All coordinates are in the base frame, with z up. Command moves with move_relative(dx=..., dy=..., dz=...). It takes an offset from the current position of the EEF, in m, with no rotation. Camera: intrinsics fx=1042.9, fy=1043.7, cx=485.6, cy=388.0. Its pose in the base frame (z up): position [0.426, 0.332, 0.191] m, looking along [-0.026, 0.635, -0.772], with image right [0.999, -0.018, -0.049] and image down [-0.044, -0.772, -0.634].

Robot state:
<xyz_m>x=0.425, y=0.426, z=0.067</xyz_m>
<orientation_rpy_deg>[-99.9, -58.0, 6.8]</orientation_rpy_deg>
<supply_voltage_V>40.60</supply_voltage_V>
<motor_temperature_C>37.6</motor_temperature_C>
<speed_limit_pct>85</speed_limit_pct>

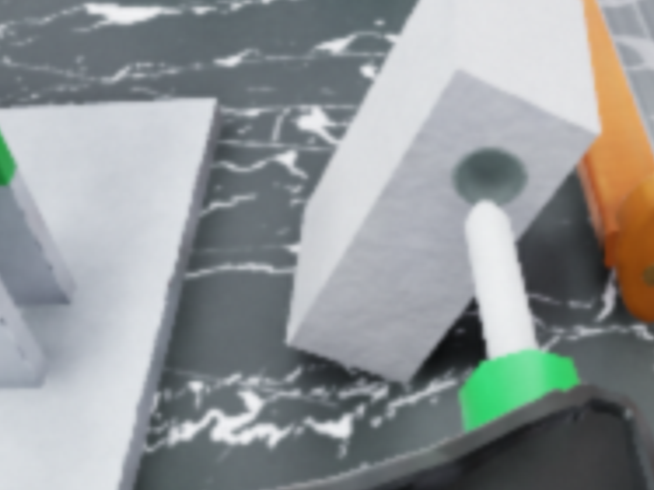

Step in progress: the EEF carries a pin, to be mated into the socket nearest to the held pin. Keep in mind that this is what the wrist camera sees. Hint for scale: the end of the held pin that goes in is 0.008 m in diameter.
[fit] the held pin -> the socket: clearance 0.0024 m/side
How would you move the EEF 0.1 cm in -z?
move_relative(dx=0.000, dy=0.000, dz=-0.001)

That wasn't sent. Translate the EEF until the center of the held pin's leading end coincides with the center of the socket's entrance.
move_relative(dx=0.001, dy=0.014, dz=-0.004)
